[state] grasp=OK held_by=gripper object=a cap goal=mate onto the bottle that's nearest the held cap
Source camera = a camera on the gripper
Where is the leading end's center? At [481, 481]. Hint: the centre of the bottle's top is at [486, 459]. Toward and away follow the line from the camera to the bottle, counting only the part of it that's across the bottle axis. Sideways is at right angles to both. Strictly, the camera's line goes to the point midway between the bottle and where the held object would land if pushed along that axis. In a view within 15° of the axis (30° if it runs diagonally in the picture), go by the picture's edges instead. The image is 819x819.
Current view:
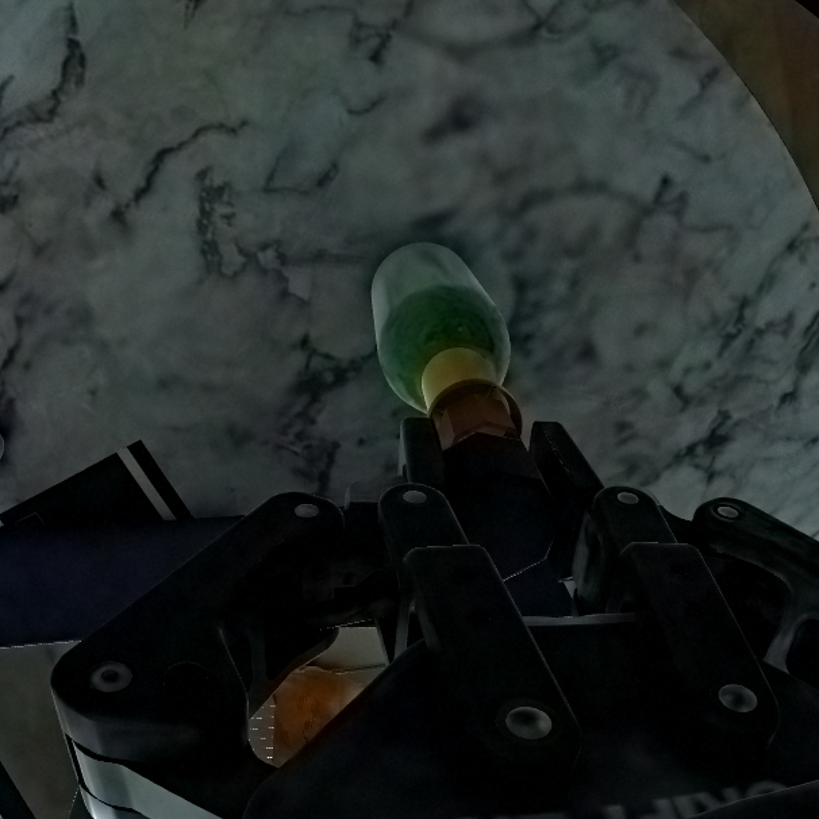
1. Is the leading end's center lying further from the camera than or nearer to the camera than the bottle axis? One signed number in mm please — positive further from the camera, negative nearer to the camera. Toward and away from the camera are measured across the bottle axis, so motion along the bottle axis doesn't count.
-5.8
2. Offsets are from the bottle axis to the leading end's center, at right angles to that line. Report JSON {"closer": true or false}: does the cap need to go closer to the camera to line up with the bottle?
{"closer": false}
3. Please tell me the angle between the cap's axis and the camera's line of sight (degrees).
30
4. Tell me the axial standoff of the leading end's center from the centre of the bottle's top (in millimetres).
19.2
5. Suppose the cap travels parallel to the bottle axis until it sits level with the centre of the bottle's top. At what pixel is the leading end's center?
[469, 444]
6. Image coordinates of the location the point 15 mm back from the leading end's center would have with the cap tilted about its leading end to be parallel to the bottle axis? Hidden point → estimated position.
[493, 516]
